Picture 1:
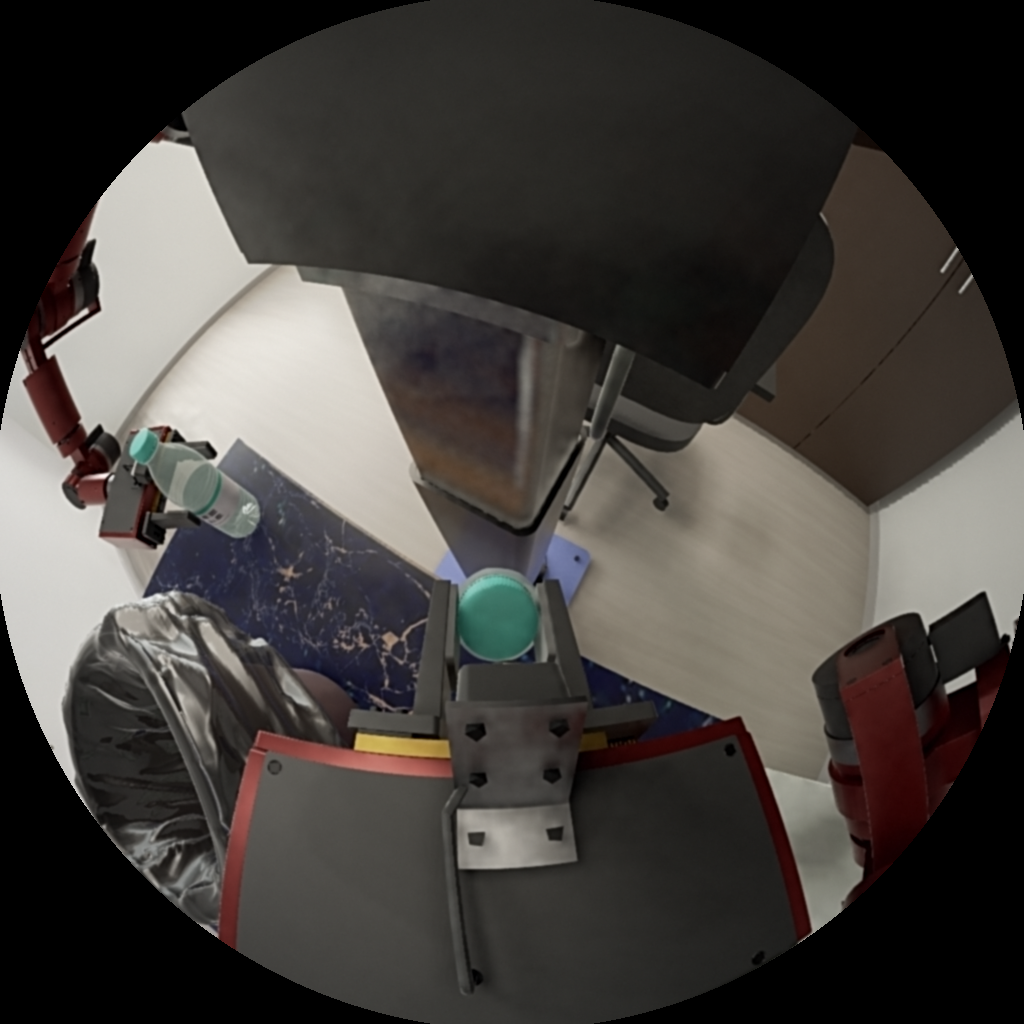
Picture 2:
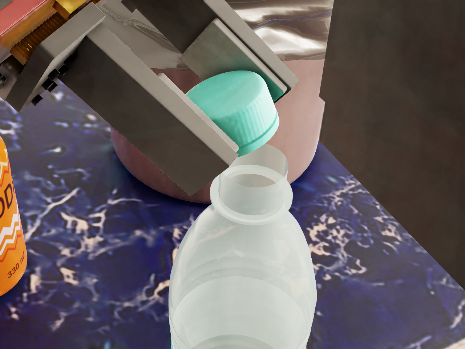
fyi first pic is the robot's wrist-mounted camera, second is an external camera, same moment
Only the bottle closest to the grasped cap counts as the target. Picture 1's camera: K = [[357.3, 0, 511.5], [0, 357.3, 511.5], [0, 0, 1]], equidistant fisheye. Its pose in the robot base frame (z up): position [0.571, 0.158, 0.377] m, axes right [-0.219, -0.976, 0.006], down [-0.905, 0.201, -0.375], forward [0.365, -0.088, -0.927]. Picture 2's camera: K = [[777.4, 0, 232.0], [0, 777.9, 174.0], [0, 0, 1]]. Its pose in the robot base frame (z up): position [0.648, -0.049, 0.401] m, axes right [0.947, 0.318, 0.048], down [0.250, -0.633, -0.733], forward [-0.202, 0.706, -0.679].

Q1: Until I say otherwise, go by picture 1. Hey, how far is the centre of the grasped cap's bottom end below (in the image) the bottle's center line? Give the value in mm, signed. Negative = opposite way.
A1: +7.4
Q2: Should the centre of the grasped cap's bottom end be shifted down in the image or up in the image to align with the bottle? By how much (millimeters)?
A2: up, 7.4 mm
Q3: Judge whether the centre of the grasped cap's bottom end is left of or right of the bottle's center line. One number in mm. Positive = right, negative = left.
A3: +2.7
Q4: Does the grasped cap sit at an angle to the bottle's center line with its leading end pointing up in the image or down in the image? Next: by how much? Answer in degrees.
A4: up, 22°
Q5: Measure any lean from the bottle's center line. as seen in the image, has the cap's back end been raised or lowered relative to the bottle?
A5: it's been lowered.
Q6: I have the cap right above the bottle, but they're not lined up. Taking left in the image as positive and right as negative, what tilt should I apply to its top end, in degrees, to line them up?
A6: 5°
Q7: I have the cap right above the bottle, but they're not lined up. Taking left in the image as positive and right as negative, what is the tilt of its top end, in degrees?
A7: -5°
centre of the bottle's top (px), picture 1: (493, 603)
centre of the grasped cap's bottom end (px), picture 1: (496, 612)
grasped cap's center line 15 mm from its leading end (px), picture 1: (498, 622)
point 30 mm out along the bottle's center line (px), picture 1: (490, 594)
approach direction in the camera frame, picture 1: [-0.01, 0.38, 0.93]
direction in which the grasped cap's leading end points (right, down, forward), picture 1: [-0.09, 0.01, 1.00]
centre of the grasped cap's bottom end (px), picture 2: (235, 132)
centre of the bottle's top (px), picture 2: (251, 191)
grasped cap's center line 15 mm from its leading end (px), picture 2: (221, 97)
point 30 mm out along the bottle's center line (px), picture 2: (256, 131)
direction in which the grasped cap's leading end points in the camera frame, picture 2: [0.31, 0.77, 0.55]
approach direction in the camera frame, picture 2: [-0.05, 0.73, 0.68]
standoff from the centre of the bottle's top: 28.0 mm
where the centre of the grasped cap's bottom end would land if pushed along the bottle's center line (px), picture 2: (231, 188)
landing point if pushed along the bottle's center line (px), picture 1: (498, 618)
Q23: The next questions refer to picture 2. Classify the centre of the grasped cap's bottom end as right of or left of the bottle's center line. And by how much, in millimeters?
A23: left, 7.9 mm
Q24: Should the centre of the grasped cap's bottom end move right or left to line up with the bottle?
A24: right
